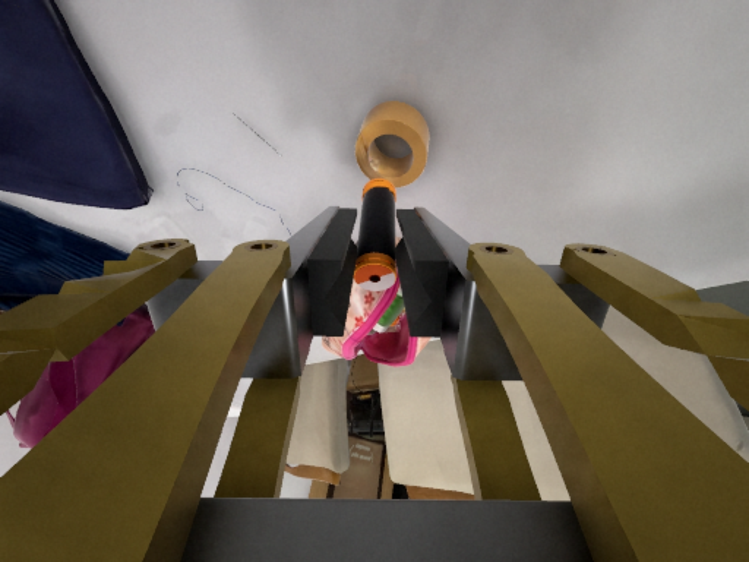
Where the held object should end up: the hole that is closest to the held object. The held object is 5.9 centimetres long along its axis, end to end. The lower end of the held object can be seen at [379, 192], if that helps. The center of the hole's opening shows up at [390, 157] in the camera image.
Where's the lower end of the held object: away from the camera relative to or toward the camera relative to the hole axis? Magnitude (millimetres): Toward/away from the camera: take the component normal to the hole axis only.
Toward, 2.8 mm
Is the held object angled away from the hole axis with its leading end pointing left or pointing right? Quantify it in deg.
Left, 6 degrees
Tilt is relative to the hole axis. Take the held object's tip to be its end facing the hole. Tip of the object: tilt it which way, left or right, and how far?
6° to the right
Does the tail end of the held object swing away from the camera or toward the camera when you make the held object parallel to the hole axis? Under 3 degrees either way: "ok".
Away
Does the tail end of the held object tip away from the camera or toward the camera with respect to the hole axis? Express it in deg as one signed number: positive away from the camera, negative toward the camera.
-6
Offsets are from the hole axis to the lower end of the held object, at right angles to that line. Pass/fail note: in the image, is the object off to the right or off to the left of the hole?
Off to the left
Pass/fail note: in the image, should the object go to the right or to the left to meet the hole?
To the right
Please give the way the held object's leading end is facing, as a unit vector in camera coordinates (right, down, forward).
[0.04, -0.78, 0.63]
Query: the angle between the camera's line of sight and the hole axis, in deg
34 degrees
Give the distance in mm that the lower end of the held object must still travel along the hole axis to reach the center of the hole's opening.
36.1 mm
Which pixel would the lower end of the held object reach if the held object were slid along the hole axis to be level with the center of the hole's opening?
[389, 152]
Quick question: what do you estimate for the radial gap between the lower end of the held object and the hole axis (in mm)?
3.1 mm
